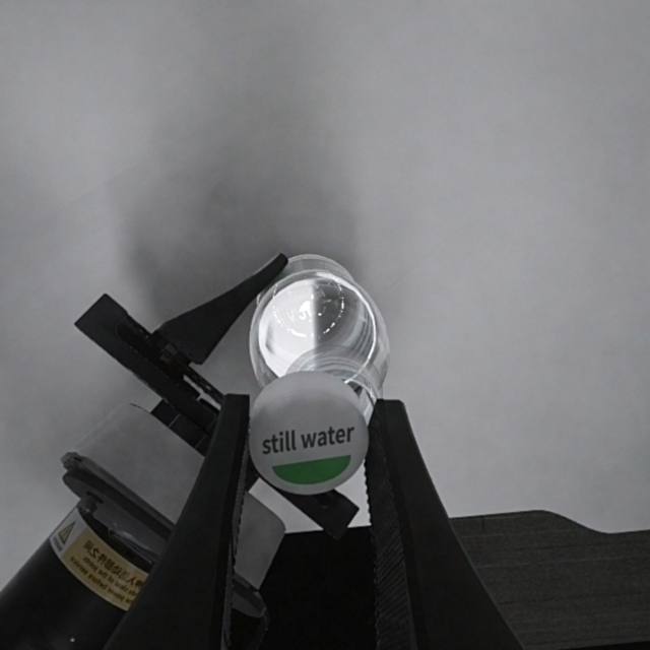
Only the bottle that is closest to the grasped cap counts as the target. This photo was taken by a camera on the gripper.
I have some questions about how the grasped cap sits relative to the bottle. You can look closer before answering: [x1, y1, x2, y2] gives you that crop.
[160, 280, 460, 580]
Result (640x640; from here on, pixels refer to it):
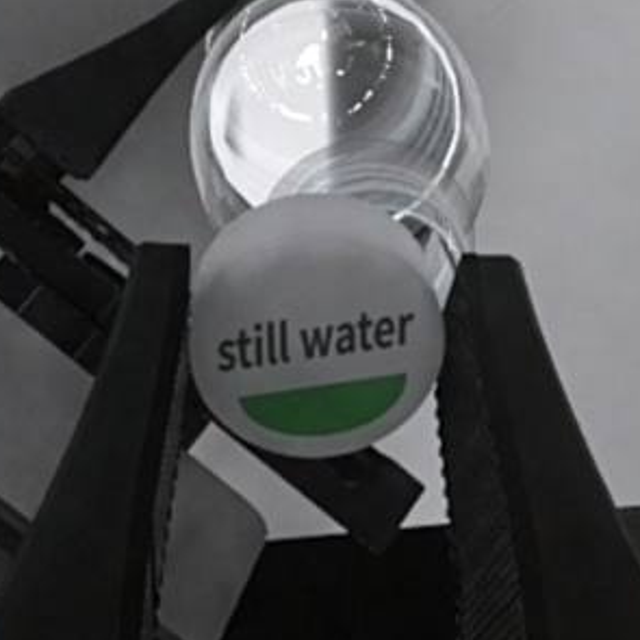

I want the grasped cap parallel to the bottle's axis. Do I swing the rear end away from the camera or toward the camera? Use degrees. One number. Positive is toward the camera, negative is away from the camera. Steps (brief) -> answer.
Leading end at (313, 302)
10 mm back along its center line: (317, 344)
If it were straight, that would be at (317, 336)
The difference has a component of 7.8 px away from the camera
At about 7.62 px/mm, that's 7.8 / 7.62 = 1.0 mm
Its rear end leans asin(1.0 / 10) = 6° that way, so its leading end points toward the camera
Final answer: 6

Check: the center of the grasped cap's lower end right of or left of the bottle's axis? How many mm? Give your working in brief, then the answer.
Leading end at (313, 302), bottle at (378, 292)
Gap along the axis ≈ 2.0 mm
Pushed straight on, it lands at (313, 296)
Its miss has a component of 65.0 px left
Scale that way ≈ 7.59 px/mm
Offset = 65.0 / 7.59 = 8.6 mm
Final answer: Left, 8.6 mm
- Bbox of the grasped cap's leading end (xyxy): [191, 191, 433, 405]
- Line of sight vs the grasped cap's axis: 30°
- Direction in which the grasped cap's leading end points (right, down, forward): [-0.08, -0.32, 0.94]
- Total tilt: 6°
